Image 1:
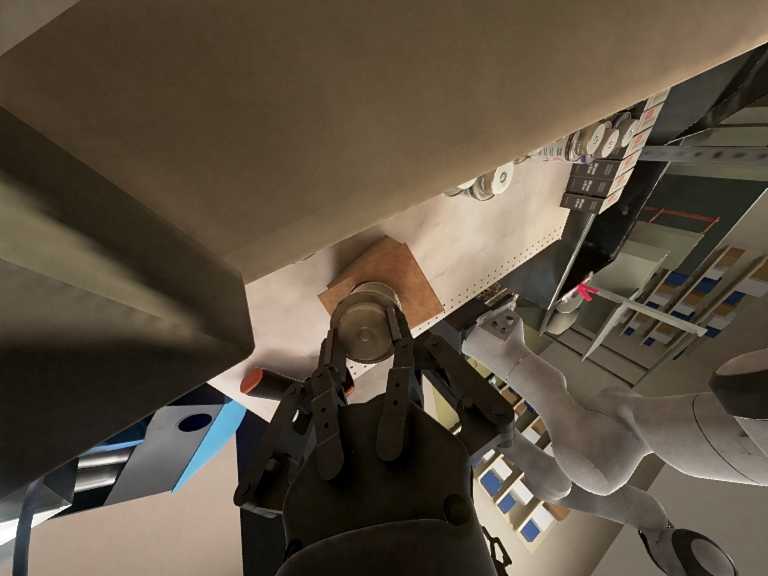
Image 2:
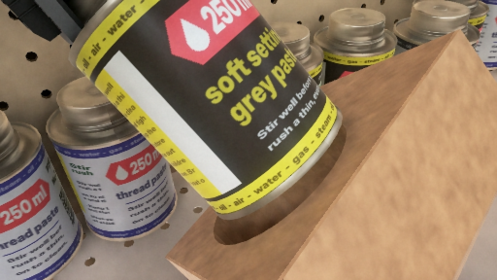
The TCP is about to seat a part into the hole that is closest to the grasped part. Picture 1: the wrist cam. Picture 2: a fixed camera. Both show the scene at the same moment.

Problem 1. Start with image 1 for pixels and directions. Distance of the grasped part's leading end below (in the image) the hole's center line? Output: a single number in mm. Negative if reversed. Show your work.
Leading end at [374, 308], hole at [370, 308]
Gap along the axis ≈ 5.3 mm
Pushed straight in, it lands at [374, 307]
Its miss has a component of 1.2 px toward the top of the picture
Scale that way ≈ 0.79 px/mm
Offset = 1.2 / 0.79 = 1.5 mm
=> -1.5
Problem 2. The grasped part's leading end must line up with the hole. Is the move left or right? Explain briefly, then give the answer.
Leading end at [374, 308], hole at [370, 308]
Gap along the axis ≈ 5.3 mm
Pushed straight in, it lands at [374, 307]
Its miss has a component of 4.0 px right
Scale that way ≈ 0.81 px/mm
Offset = 4.0 / 0.81 = 4.9 mm
=> Left
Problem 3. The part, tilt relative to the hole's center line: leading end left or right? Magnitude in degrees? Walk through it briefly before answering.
Leading end at [374, 308]
50 mm back along its center line: [370, 319]
If it were straight, that would be at [370, 319]
The difference has a component of 0.4 px right
At about 1.0 px/mm, that's 0.4 / 1.0 = 0.4 mm
Its rear end leans asin(0.4 / 50) = 0° that way
=> 0°
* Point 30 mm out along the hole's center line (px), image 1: [367, 314]
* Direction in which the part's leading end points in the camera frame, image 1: [0.04, -0.13, 0.99]
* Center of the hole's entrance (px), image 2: [275, 178]
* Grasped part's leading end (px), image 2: [276, 160]
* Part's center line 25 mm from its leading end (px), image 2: [236, 115]
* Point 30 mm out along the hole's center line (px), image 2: [227, 125]
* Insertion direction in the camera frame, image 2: [0.65, 0.72, 0.22]
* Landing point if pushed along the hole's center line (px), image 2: [284, 169]
